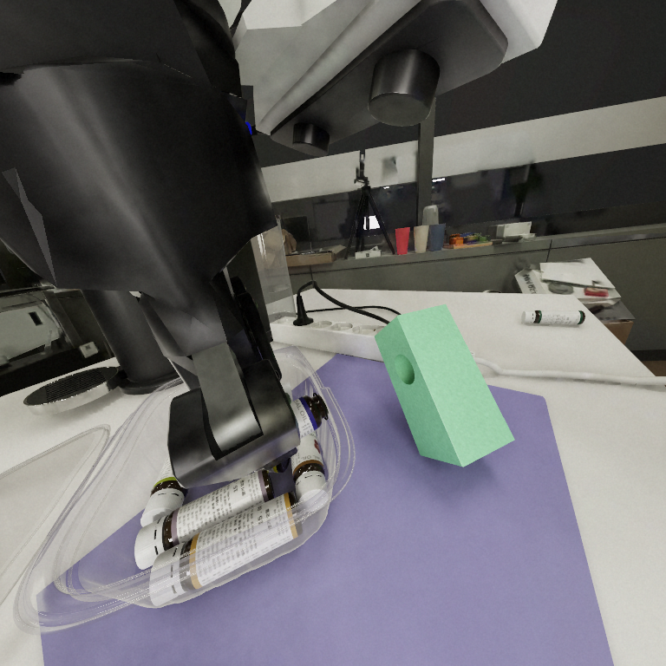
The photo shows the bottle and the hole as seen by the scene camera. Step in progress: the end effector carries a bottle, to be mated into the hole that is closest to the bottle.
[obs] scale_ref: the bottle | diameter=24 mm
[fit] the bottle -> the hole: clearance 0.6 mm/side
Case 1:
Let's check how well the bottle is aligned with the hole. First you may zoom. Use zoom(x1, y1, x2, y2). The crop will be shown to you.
zoom(260, 270, 480, 490)
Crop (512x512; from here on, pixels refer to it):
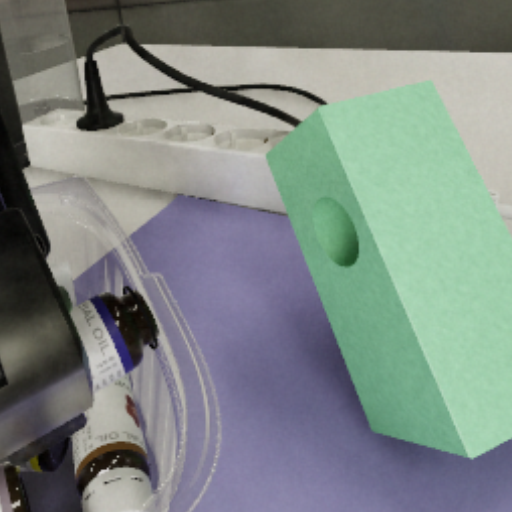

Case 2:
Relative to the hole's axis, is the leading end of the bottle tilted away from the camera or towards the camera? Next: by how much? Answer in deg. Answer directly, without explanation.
0 degrees

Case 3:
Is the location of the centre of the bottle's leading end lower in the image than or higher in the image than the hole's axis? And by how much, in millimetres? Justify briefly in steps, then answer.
Leading end at (146, 313), hole at (334, 231)
Gap along the axis ≈ 71.5 mm
Pushed straight in, it lands at (341, 247)
Its miss has a component of 17.3 px down in the image
Scale that way ≈ 2.99 px/mm
Offset = 17.3 / 2.99 = 5.8 mm
So: Lower, 5.8 mm

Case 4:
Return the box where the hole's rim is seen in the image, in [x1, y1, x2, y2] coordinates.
[313, 196, 358, 267]

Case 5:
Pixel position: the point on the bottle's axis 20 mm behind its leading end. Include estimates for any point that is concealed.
(87, 347)

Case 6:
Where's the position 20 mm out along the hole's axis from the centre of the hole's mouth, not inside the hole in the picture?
(285, 247)

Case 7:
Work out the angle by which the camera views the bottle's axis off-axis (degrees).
80 degrees

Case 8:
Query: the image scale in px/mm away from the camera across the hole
1.5

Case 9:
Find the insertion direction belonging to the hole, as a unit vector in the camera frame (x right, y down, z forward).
[0.93, -0.22, 0.29]

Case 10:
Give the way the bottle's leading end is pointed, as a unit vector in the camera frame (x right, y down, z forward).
[0.86, -0.39, 0.34]
